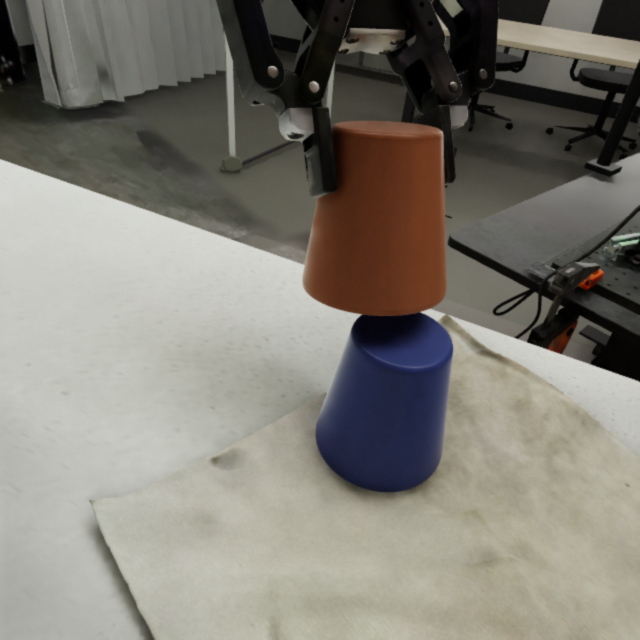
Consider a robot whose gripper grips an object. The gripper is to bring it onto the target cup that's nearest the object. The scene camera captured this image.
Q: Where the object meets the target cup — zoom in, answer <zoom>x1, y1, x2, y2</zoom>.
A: <zoom>180, 110, 560, 490</zoom>
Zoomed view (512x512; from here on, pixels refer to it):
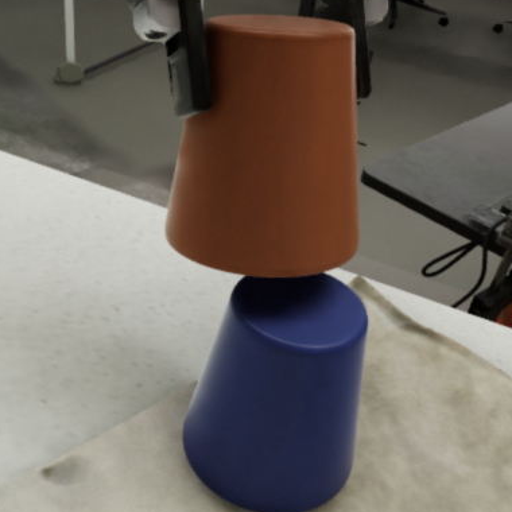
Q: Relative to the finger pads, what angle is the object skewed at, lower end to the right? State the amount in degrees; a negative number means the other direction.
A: -1
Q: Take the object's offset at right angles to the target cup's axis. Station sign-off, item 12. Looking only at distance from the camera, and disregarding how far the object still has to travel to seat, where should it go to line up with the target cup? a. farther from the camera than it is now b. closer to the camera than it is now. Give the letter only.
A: b
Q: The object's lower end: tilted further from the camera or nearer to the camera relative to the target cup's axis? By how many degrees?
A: nearer, 10°
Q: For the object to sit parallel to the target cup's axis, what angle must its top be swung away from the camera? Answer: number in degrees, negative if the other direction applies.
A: -10
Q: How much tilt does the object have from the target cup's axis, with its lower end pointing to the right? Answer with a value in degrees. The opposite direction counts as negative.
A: 5
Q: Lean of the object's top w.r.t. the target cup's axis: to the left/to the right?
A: left
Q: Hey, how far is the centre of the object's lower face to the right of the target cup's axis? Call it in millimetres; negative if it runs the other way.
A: -20.8
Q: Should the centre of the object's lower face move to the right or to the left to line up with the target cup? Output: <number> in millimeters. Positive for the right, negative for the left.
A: 20.8
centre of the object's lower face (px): (260, 236)
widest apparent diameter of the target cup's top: 136 px
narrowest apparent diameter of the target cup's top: 81 px
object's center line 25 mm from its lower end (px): (265, 176)
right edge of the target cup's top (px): (368, 317)
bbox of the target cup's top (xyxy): [233, 263, 368, 348]
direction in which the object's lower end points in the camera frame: [-0.03, 0.89, 0.45]
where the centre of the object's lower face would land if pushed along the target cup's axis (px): (256, 259)
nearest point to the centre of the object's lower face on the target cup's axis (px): (306, 279)
